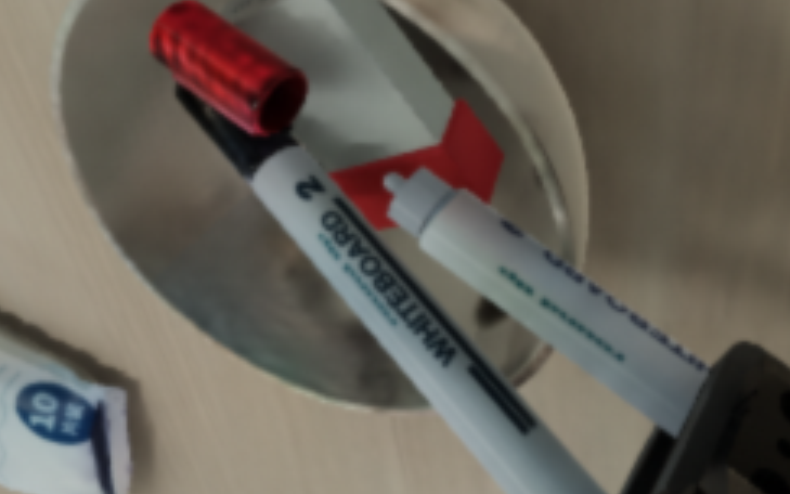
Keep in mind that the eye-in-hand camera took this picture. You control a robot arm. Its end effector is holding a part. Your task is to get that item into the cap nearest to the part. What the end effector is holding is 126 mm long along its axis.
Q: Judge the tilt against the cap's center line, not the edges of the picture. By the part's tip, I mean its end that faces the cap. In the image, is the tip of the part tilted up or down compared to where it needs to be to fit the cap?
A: up
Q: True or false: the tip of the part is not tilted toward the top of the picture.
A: False
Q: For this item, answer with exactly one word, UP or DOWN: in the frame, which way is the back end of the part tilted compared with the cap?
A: DOWN
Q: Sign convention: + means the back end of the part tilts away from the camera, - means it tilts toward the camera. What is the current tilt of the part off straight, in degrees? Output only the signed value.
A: +7.0
